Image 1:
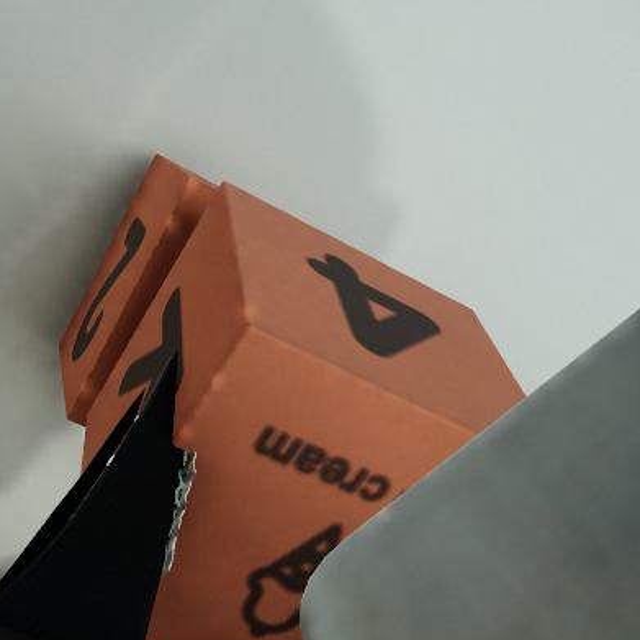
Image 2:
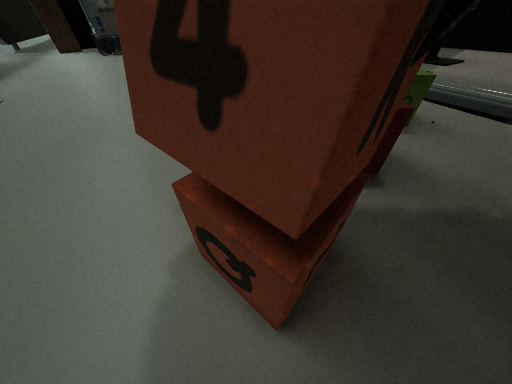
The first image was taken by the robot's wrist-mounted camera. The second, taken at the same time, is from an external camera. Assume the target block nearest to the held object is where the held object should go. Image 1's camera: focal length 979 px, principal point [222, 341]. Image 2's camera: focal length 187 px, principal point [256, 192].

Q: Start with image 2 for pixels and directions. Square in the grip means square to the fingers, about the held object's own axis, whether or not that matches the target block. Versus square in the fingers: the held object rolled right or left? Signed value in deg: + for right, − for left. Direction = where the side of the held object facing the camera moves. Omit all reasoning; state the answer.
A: 0
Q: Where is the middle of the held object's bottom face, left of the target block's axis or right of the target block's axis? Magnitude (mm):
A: Left, 3 mm
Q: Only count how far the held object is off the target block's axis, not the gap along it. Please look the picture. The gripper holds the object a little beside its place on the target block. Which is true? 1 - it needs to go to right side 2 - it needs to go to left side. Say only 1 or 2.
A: 1
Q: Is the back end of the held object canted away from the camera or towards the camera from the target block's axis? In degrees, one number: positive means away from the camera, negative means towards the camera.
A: 12
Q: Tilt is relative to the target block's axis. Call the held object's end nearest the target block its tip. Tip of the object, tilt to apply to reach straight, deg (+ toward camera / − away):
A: -12°
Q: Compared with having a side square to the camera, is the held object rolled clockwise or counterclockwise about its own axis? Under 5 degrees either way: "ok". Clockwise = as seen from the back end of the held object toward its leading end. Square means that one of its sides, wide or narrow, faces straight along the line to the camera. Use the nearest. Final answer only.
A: Clockwise
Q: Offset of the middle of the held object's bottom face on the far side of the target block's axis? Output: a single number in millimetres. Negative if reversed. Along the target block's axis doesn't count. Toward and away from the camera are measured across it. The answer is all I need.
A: -2
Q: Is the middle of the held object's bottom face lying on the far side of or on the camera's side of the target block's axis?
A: Camera's side
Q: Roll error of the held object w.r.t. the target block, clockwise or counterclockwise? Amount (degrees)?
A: 0 degrees
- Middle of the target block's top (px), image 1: [245, 356]
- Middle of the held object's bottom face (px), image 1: [276, 362]
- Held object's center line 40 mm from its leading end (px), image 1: [307, 508]
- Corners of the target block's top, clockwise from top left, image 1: [189, 174], [420, 295], [295, 518], [64, 420]
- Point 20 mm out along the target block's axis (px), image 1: [271, 390]
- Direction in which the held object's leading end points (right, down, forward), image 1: [-0.06, -0.48, 0.87]
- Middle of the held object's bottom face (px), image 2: [263, 151]
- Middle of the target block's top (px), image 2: [272, 179]
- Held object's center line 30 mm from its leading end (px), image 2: [291, 15]
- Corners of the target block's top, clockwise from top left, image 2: [168, 183], [262, 132], [371, 174], [294, 286]
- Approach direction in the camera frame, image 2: [0.00, 0.72, 0.69]
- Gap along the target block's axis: 12 mm
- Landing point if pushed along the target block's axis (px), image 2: [262, 182]
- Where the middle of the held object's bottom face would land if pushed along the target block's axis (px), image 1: [261, 344]
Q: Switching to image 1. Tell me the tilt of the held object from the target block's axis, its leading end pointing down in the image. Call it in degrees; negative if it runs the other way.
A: -13
